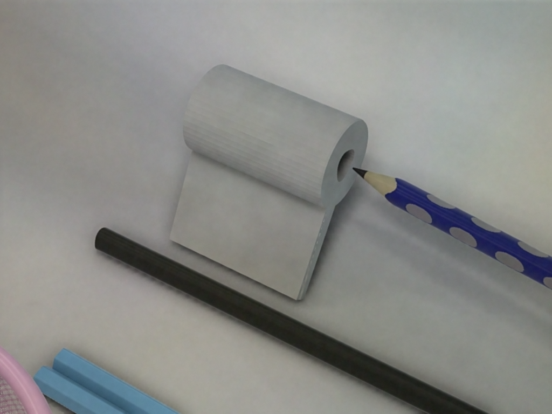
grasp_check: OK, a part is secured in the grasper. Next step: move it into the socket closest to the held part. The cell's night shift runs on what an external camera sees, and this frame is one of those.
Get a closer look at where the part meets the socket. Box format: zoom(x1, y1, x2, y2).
zoom(320, 100, 460, 240)
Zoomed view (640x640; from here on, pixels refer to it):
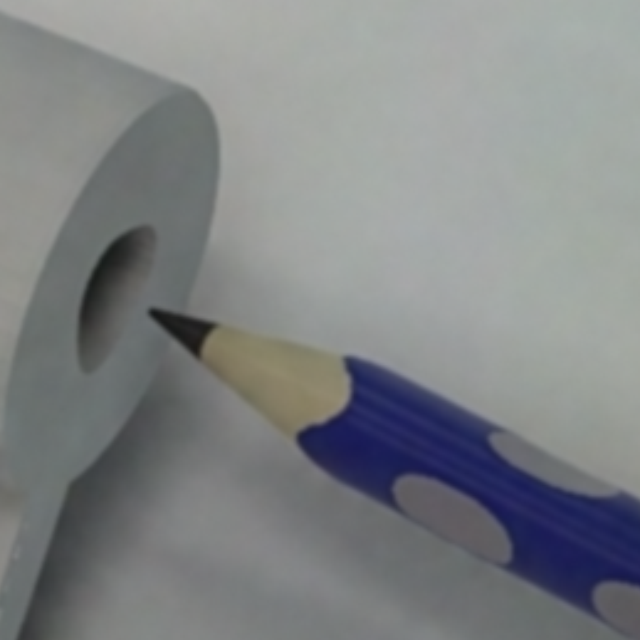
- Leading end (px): (150,311)
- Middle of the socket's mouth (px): (114,295)
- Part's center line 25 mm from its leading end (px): (494,492)
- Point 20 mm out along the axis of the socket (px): (412,420)
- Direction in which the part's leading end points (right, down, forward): [-0.75, -0.43, 0.50]
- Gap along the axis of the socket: 2.6 mm
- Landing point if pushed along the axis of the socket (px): (111,294)
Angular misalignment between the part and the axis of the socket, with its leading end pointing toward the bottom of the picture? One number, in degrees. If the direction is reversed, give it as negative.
-4.4
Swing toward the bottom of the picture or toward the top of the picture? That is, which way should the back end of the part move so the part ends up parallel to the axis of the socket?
Up
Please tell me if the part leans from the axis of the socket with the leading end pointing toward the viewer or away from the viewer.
Away
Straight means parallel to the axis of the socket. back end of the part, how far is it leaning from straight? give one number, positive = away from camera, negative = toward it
-8.3°
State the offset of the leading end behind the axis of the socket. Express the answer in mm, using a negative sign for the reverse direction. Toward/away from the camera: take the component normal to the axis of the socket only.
-0.5
